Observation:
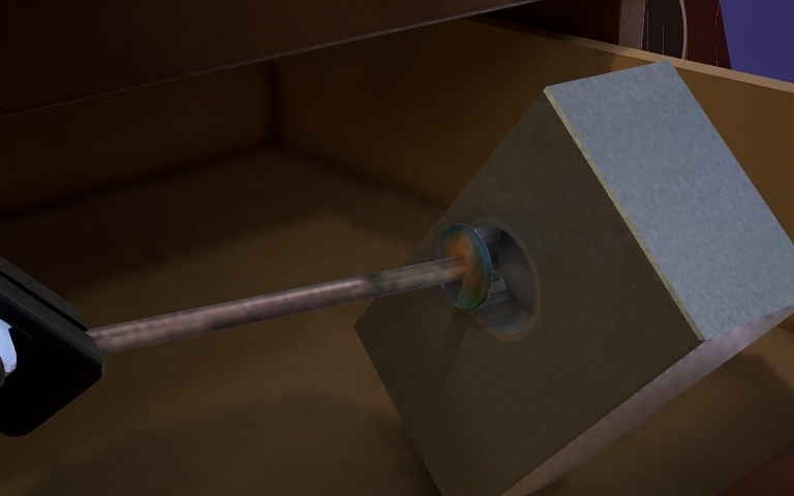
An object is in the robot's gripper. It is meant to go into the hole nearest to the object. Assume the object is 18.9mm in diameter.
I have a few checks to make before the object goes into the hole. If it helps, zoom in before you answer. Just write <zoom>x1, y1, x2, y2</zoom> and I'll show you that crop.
<zoom>180, 70, 600, 490</zoom>
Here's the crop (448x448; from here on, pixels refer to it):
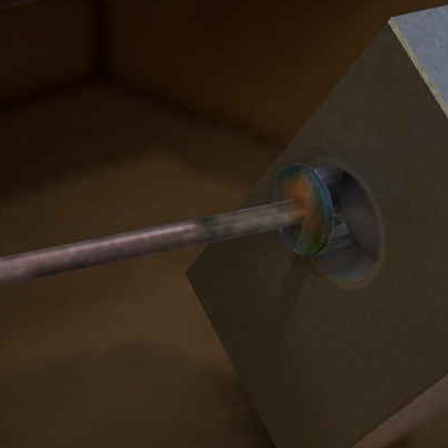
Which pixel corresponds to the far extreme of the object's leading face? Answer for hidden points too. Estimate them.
(281, 218)
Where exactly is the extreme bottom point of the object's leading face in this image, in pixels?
(317, 255)
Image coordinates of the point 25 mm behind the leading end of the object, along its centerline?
(201, 231)
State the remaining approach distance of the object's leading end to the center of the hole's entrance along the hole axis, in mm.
3.5 mm
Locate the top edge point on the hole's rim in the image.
(319, 166)
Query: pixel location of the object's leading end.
(306, 209)
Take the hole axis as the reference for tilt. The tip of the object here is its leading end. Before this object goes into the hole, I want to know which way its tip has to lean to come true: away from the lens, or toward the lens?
Away from the lens
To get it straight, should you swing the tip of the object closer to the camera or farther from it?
farther
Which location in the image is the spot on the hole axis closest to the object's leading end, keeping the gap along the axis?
(324, 228)
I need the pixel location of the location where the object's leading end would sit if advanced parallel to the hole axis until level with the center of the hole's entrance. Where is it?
(319, 205)
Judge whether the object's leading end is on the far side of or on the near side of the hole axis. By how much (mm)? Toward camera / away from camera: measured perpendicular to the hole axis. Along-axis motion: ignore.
3.9 mm to the far side
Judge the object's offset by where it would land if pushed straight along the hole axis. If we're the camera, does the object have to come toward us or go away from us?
toward us
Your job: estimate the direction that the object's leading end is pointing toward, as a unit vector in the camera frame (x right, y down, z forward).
[0.84, -0.16, 0.53]
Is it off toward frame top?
Yes
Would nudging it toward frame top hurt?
Yes
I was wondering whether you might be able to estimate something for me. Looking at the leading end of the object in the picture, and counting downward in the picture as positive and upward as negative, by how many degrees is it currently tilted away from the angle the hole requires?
+5°
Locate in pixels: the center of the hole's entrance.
(337, 223)
